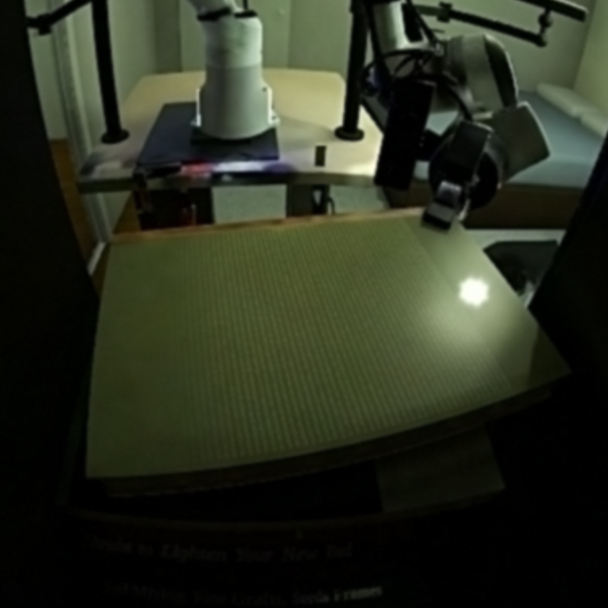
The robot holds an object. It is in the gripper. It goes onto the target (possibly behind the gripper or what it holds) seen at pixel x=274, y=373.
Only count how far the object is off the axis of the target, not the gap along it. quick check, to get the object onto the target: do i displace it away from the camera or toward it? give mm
toward the camera, 19.1 mm
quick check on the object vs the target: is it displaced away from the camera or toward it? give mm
away from the camera, 19.1 mm
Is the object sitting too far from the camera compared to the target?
Yes
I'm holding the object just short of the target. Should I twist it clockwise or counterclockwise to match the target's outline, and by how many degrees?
Clockwise, 9 degrees.
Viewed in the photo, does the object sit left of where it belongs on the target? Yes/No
No
